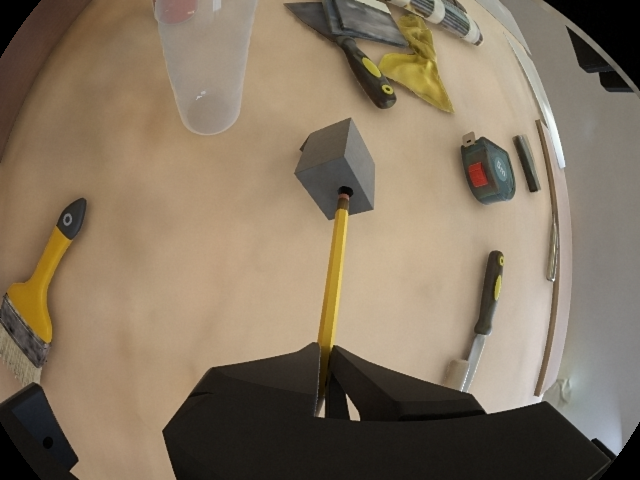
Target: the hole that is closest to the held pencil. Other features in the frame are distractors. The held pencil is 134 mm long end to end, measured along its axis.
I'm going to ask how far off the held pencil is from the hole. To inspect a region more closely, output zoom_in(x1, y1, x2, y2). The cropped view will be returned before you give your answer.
zoom_in(280, 150, 380, 250)
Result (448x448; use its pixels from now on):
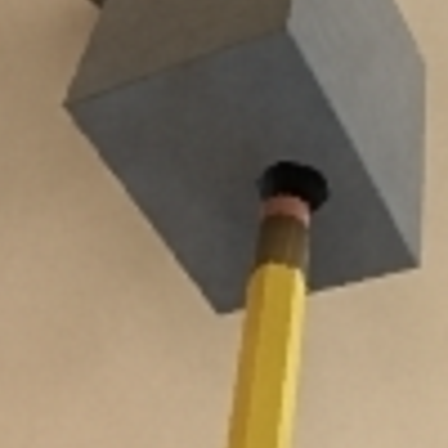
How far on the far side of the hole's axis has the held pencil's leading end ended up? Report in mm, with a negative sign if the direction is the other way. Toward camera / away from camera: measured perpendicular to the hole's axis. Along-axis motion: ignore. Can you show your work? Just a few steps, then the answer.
Leading end at [285, 210], hole at [293, 189]
Gap along the axis ≈ 2.8 mm
Pushed straight in, it lands at [287, 198]
Its miss has a component of 9.9 px further from the camera
Scale that way ≈ 5.01 px/mm
Offset = 9.9 / 5.01 = 2.0 mm
Answer: 2.0
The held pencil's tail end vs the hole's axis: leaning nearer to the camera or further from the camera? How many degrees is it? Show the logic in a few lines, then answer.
If it were straight, the held pencil would be seen about 43° from end-on
It's seen about 44° from end-on
Its tail end leans 44 - 43 = 1° further from the camera, so its leading end points nearer to the camera
Answer: further, 1°
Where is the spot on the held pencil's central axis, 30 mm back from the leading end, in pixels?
[267, 372]
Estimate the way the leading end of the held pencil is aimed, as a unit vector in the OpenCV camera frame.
[0.14, -0.80, 0.58]
